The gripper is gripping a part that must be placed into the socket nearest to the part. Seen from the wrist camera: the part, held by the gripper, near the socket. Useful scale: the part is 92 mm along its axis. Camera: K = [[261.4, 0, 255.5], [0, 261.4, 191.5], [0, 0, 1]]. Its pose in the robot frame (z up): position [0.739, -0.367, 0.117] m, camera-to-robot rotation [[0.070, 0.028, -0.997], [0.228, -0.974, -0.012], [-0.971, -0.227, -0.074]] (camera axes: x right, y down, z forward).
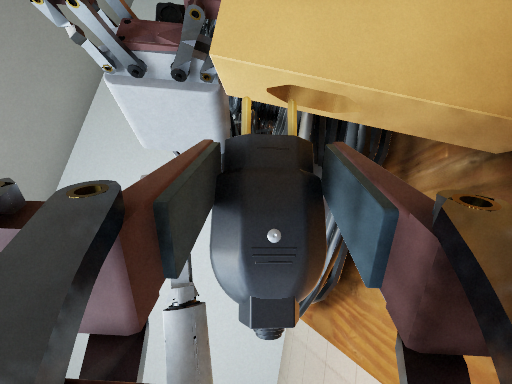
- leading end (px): [269, 98]
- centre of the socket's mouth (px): [313, 100]
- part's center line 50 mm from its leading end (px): [269, 220]
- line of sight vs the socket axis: 69°
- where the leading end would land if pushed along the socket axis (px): [272, 87]
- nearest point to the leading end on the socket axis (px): [311, 110]
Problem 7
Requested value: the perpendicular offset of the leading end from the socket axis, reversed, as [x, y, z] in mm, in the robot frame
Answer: [-1.2, 0.0, -18.5]
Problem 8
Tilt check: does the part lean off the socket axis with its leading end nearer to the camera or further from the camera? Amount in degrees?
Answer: further, 8°
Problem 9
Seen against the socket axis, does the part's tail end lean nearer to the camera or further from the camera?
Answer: nearer
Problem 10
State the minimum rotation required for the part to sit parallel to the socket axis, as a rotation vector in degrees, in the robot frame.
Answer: [-12, 0, -9]
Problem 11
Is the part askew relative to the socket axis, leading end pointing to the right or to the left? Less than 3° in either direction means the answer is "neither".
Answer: left
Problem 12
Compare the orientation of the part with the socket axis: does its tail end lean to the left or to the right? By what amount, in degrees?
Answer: right, 13°
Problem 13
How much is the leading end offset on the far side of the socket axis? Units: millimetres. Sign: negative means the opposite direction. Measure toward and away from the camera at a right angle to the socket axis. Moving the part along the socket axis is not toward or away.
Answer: -3.6
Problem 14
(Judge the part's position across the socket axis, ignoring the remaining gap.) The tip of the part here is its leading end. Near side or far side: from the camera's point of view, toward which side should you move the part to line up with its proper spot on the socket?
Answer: Far side
